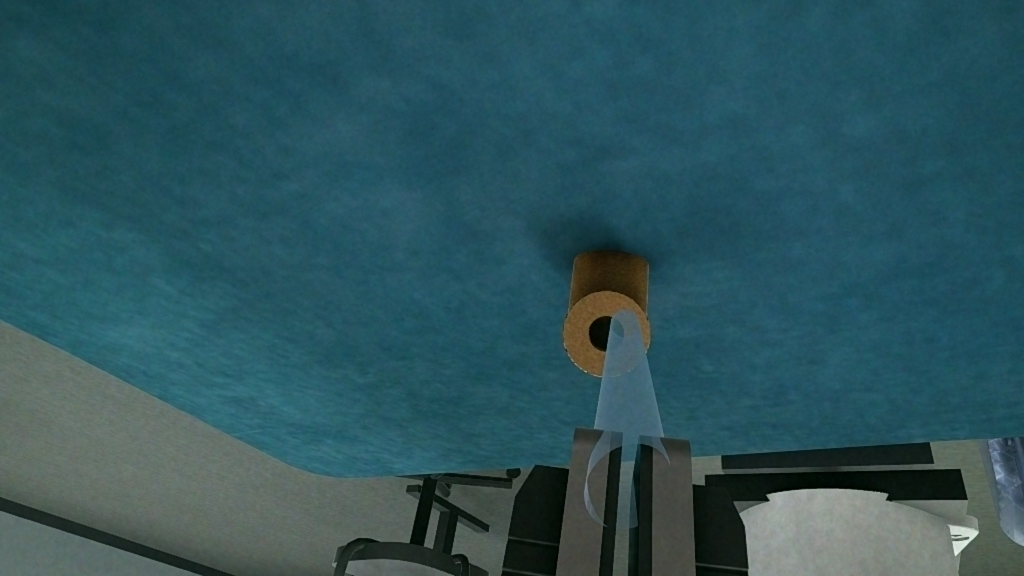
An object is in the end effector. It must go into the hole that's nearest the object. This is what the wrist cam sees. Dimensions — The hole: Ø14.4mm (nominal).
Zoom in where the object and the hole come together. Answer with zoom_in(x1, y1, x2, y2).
zoom_in(550, 260, 680, 390)
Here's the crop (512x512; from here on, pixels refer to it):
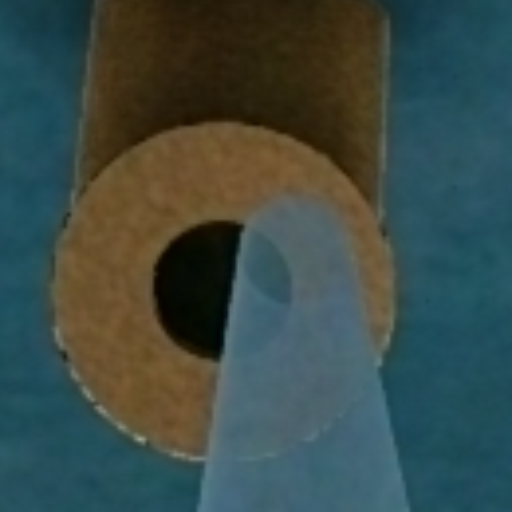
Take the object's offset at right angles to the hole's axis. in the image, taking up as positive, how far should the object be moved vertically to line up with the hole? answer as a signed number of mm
-4.7 mm
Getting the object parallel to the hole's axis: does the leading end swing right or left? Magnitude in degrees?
Left, 2°
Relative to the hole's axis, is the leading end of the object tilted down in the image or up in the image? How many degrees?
Up, 4°
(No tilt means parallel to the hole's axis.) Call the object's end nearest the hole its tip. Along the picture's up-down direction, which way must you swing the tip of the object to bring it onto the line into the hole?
Downward
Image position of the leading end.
[295, 250]
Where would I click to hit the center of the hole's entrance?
[221, 291]
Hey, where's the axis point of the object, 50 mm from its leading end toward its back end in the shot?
[297, 320]
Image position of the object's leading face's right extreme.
[351, 250]
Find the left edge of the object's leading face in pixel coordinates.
[239, 249]
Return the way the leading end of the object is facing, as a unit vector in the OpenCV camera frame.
[0.16, -0.06, 0.98]
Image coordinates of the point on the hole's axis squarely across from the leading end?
[221, 296]
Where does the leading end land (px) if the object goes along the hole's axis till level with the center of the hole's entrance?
[292, 246]
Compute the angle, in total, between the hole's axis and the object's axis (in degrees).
4°
